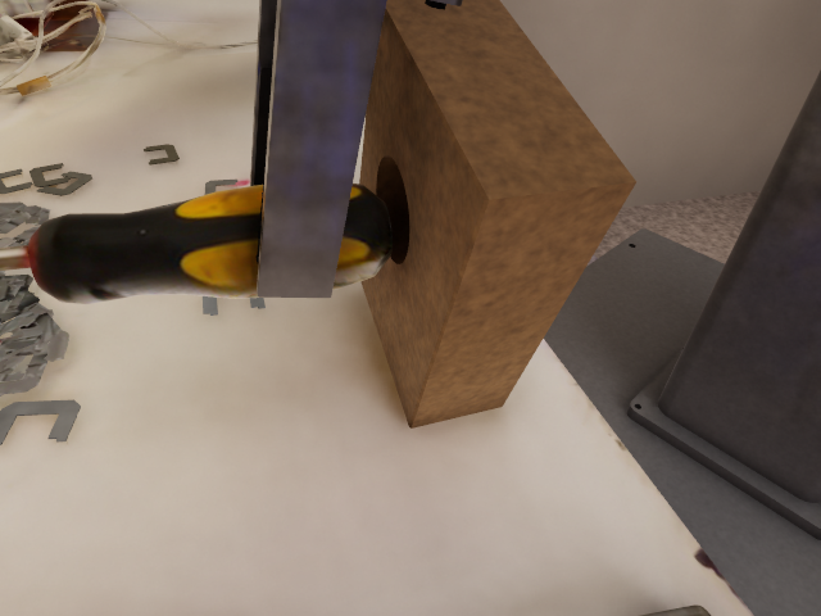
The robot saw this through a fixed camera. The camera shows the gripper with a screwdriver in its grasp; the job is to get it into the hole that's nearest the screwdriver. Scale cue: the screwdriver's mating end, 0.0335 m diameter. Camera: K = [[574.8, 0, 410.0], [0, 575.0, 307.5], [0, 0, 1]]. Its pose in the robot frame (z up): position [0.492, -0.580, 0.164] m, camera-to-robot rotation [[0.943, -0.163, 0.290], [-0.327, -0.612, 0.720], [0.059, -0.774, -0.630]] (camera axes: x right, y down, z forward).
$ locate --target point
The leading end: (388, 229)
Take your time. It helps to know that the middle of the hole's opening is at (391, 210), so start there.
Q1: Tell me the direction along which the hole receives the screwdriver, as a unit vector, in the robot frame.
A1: [1.00, 0.00, 0.00]
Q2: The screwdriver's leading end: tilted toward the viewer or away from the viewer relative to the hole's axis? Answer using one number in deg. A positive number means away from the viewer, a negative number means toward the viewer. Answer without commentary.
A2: -5
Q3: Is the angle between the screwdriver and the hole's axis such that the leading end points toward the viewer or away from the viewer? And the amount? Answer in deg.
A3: toward, 5°
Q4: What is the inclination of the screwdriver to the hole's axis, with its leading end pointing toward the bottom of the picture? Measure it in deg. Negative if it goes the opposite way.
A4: 2
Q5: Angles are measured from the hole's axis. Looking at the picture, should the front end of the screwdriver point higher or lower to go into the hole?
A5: higher
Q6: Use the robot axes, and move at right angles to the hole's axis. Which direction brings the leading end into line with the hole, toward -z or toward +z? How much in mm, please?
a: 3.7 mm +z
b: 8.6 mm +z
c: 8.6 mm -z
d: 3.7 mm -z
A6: a
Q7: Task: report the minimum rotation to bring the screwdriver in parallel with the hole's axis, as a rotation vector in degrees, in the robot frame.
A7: [0, 1, 5]
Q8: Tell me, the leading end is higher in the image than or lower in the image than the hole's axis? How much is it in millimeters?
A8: lower, 5.7 mm
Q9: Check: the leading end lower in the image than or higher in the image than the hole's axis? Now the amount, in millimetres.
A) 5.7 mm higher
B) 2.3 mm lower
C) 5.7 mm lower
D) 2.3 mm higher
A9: C
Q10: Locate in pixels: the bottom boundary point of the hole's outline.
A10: (398, 264)
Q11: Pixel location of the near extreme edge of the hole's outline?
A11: (408, 207)
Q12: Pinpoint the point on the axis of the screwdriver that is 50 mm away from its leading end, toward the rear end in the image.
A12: (223, 245)
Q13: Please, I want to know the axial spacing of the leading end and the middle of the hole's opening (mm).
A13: 2.4 mm
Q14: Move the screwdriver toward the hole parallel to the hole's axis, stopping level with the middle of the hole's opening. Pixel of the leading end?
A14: (395, 228)
